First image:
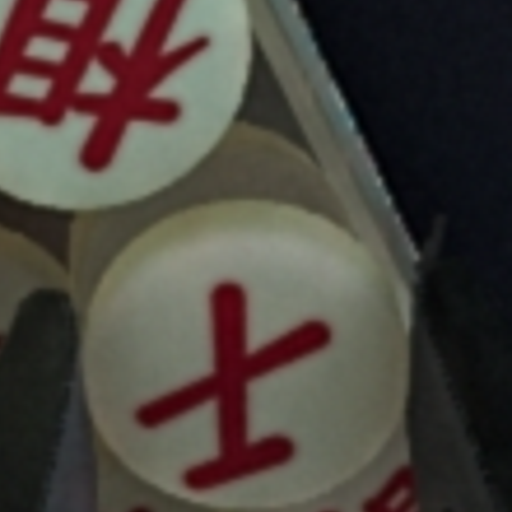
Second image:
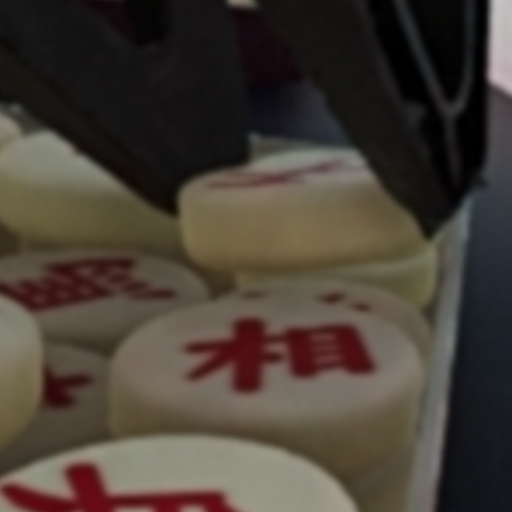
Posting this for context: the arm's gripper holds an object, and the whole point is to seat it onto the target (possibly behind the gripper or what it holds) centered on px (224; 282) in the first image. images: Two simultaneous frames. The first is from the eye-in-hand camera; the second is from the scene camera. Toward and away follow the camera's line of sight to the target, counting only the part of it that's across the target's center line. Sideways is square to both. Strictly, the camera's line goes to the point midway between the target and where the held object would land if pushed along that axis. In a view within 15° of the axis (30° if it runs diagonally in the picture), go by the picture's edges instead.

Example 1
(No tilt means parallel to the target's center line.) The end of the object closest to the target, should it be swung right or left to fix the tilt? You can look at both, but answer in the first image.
It should be swung left.
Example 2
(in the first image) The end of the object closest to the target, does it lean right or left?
It leans right.
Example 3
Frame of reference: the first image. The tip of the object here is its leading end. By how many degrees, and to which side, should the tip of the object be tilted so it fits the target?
11° to the left
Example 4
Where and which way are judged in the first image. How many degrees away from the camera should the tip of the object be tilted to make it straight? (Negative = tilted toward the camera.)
-8°
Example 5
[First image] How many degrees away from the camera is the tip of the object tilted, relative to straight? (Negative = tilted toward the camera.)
8°
